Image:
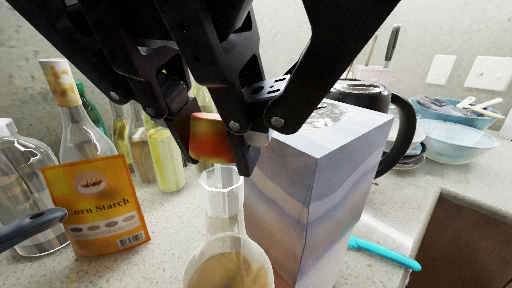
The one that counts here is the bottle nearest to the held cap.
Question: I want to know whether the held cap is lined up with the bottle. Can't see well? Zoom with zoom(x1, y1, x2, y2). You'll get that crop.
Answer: zoom(180, 90, 290, 200)
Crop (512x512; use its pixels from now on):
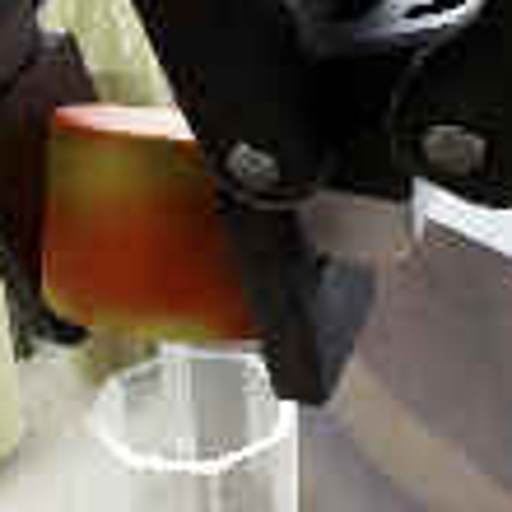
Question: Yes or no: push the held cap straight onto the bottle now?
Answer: No. Swing the held cap's back end 9 deg to the left and 14 deg nearer to the camera, pivoting on its bottom. Shift the held cap 2 mm to the right and 8 mm nearer to the camera. Then slide it straight on.
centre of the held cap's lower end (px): (170, 306)
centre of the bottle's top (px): (195, 405)
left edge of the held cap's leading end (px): (41, 296)
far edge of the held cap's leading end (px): (165, 274)
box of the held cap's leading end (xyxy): [41, 273, 292, 346]
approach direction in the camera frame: [-0.02, 0.89, 0.46]
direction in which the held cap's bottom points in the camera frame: [-0.13, 0.97, 0.21]
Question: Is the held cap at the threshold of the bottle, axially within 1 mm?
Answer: no
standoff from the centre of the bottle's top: 10 mm
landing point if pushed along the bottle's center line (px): (175, 370)
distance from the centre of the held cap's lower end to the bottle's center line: 8 mm
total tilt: 16 deg
